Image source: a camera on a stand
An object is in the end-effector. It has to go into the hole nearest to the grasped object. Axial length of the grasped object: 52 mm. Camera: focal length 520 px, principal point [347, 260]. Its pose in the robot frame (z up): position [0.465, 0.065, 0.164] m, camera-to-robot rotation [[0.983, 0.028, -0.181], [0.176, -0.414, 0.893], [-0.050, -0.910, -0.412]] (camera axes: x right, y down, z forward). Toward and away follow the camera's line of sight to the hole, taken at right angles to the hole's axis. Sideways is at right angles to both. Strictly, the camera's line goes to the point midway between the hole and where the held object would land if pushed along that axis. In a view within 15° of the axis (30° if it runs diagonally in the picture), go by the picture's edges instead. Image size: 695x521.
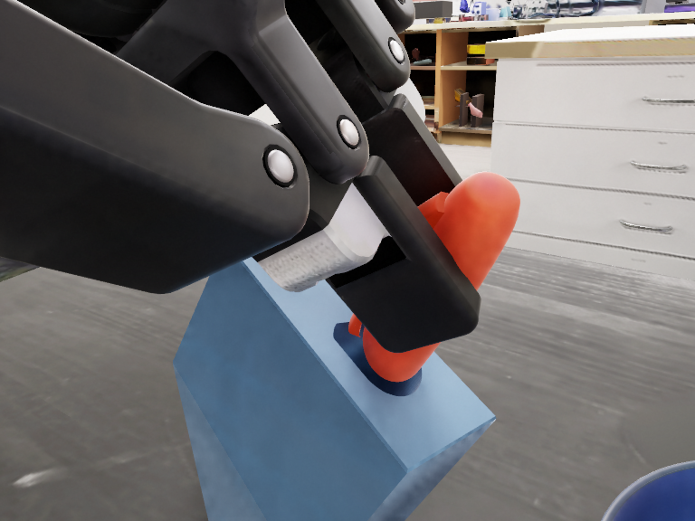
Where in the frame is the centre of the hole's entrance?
[383, 353]
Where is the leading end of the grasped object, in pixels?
[390, 341]
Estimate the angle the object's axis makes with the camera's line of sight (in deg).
39
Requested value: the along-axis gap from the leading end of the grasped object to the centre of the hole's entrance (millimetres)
4
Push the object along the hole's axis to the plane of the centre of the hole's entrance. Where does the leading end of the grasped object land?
[383, 352]
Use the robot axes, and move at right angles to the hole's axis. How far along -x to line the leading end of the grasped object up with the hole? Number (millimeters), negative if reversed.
0
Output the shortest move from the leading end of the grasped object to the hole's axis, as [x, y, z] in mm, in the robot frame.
[0.1, -0.4, -0.1]
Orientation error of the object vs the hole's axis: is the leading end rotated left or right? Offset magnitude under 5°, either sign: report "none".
none
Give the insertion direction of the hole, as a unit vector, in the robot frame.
[-0.50, 0.00, -0.87]
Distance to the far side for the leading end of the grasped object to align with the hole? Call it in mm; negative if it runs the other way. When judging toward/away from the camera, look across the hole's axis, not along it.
0
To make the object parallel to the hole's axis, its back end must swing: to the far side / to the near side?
far side
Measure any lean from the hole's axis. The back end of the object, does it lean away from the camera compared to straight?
No
